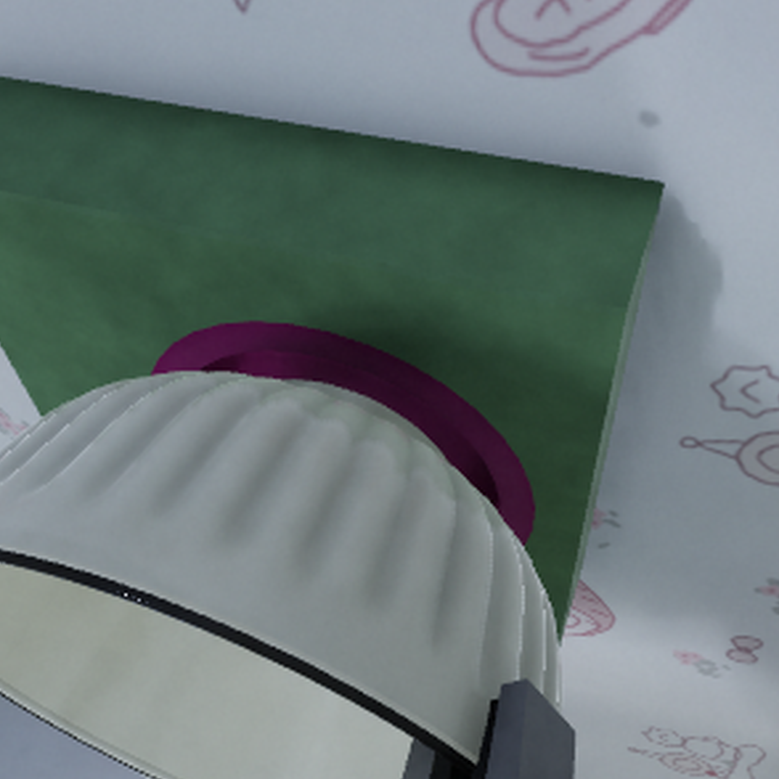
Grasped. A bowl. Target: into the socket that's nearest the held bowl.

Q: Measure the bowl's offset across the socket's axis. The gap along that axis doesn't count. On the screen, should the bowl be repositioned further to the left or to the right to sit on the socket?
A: It should be repositioned further to the left.
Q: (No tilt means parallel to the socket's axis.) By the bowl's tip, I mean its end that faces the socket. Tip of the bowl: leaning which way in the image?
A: Right
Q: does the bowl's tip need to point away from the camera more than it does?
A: yes
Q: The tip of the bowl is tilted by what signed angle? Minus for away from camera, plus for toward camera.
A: +3°
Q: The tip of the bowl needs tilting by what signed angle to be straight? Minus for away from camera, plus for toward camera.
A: -3°
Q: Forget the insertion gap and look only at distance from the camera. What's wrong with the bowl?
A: Too close to the camera.
